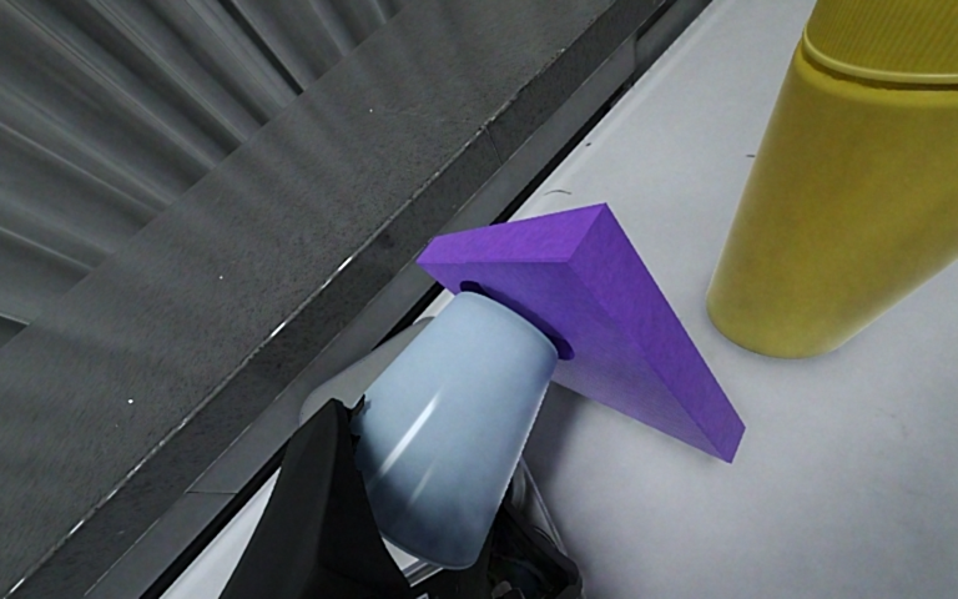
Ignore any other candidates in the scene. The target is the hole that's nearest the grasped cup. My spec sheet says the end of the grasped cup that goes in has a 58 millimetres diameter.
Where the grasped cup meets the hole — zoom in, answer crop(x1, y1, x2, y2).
crop(270, 230, 630, 590)
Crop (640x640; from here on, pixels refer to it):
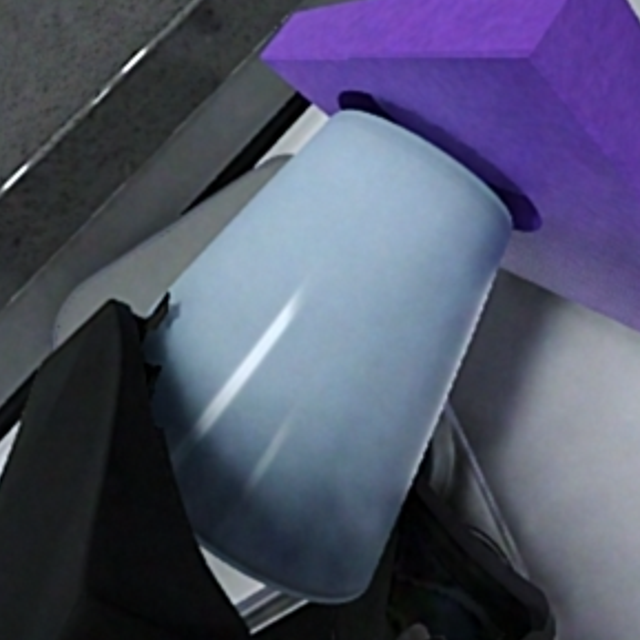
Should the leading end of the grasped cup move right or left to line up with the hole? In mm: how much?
Right, 1.5 mm
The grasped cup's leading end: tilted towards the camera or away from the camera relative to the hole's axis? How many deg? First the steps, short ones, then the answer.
If it were straight, the grasped cup would be seen about 77° from end-on
It's seen about 77° from end-on
Its back end leans 77 - 77 = 0°
=> 0 deg
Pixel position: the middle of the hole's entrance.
[433, 164]
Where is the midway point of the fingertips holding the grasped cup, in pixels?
[234, 378]
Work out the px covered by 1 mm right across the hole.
4.0
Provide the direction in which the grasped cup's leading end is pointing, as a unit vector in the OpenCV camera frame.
[0.56, -0.79, 0.25]
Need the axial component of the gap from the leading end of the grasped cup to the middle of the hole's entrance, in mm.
1.4 mm
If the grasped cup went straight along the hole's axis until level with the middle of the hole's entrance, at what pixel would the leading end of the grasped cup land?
[425, 165]
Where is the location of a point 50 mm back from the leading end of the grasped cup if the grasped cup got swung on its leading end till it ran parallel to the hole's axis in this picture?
[311, 335]
